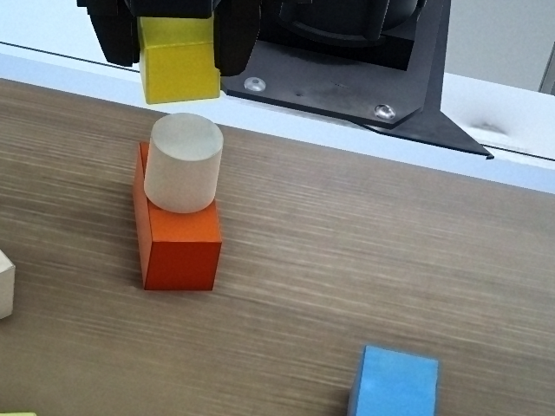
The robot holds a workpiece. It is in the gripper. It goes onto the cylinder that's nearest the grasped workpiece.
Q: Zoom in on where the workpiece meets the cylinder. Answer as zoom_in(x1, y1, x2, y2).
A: zoom_in(60, 0, 320, 260)
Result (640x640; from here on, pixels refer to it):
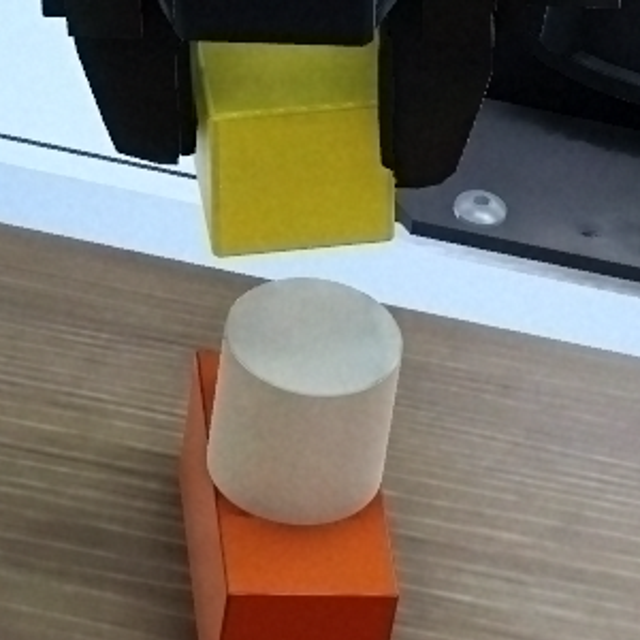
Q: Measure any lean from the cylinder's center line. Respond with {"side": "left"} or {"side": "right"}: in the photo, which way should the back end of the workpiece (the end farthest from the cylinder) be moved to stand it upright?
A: {"side": "right"}
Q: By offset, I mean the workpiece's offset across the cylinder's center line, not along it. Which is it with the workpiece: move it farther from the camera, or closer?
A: Move it closer to the camera, 2.6 mm.
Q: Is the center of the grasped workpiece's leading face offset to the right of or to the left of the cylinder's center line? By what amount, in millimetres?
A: 7.2 mm left
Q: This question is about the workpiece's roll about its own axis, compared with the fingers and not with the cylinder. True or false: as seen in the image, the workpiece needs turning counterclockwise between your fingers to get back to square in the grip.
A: False
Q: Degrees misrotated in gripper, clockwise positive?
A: -11°
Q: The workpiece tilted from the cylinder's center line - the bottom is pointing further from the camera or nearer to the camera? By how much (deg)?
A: 2 deg further
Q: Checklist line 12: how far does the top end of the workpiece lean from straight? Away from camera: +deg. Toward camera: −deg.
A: -2°
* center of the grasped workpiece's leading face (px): (291, 192)
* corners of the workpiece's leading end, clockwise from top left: (189, 143), (367, 127), (396, 243), (212, 260)
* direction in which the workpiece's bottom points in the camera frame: [-0.04, 0.71, 0.70]
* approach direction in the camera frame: [-0.16, 0.72, 0.67]
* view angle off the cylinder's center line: 49 deg
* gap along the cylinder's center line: 26.7 mm
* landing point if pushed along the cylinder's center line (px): (273, 317)
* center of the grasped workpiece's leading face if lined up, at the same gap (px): (334, 209)
